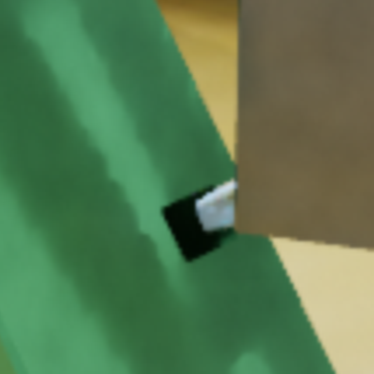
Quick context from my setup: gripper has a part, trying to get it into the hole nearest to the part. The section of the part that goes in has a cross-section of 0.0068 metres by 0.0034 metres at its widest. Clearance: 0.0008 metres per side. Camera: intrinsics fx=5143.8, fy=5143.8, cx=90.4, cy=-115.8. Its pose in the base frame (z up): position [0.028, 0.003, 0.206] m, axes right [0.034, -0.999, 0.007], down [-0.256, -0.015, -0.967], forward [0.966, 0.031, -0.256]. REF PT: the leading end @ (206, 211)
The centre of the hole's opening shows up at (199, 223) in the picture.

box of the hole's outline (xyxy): [159, 182, 239, 264]
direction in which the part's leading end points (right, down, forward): [-0.81, 0.31, 0.49]
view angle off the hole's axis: 53°
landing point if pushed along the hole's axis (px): (186, 221)
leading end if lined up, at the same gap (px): (219, 213)
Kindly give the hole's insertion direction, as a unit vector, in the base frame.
[0.45, 0.72, -0.53]
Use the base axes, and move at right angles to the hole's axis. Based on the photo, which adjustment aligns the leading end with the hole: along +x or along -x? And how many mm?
1.2 mm +x
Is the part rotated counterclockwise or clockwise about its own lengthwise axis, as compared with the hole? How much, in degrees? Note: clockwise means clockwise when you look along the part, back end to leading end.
3° counterclockwise
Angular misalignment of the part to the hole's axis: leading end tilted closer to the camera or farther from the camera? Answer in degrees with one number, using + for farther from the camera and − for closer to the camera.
-7
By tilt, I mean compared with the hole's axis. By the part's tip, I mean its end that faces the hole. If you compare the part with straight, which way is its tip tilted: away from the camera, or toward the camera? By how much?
Toward the camera, 7 degrees
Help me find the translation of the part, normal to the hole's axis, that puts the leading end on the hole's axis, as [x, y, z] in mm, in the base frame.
[1.2, -1.1, -0.5]
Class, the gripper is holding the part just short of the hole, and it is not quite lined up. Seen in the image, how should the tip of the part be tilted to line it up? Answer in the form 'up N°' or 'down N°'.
down 6°
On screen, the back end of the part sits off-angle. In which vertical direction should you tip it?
Up
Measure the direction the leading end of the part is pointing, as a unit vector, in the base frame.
[0.37, 0.82, -0.43]
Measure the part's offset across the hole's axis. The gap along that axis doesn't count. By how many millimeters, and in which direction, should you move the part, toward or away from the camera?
1.6 mm away from the camera
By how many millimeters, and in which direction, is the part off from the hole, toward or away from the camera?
1.6 mm toward the camera
